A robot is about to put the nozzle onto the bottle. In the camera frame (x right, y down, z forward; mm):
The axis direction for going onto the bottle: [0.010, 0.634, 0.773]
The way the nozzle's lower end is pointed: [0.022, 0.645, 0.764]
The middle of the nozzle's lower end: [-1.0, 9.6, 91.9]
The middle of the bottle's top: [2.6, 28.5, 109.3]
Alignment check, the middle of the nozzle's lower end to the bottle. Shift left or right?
right

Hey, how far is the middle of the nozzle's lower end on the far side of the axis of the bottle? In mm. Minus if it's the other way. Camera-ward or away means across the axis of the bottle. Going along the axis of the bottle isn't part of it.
+3.6

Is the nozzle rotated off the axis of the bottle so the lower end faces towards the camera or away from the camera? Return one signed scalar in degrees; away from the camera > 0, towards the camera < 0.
-1

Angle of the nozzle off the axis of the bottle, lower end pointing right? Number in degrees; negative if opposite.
+1
